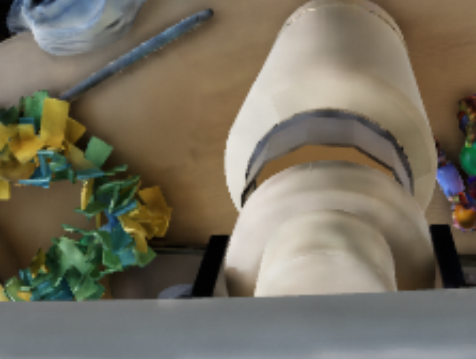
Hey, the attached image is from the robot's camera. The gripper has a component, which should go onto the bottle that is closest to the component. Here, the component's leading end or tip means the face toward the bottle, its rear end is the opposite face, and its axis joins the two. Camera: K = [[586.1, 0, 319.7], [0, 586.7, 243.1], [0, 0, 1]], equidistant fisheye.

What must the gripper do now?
Move the component 3 mm left and 7 mm toward the camera. Then guide it straight on.
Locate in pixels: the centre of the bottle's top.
(326, 221)
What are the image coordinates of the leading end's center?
(331, 248)
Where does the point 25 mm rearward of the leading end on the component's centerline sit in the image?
(329, 291)
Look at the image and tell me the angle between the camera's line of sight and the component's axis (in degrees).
33 degrees
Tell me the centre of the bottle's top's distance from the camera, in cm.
21.1 cm
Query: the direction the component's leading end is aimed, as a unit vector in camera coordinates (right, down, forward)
[0.04, -0.54, 0.84]
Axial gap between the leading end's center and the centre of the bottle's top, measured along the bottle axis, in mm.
7 mm
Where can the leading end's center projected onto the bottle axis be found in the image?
(325, 231)
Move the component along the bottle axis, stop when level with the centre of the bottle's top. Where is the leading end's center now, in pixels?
(332, 238)
